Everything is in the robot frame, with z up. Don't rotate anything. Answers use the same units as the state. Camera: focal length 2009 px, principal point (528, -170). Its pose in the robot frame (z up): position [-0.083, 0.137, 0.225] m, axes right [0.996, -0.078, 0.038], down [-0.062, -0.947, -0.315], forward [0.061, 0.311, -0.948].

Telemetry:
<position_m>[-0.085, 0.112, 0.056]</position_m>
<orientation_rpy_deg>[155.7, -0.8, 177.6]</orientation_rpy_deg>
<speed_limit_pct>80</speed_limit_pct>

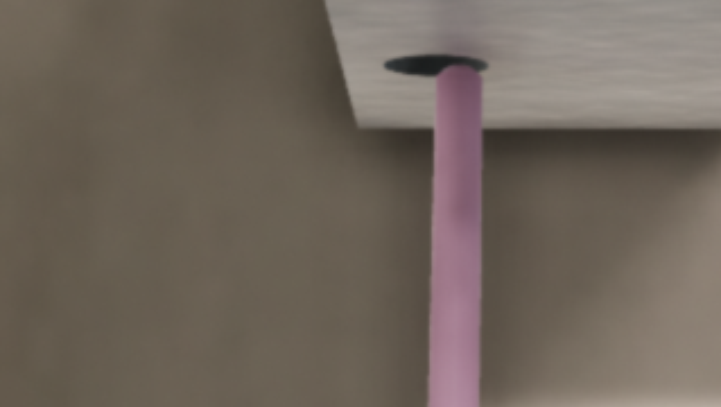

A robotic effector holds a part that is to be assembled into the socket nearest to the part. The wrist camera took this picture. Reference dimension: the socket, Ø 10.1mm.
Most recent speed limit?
80%
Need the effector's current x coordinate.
-0.085 m
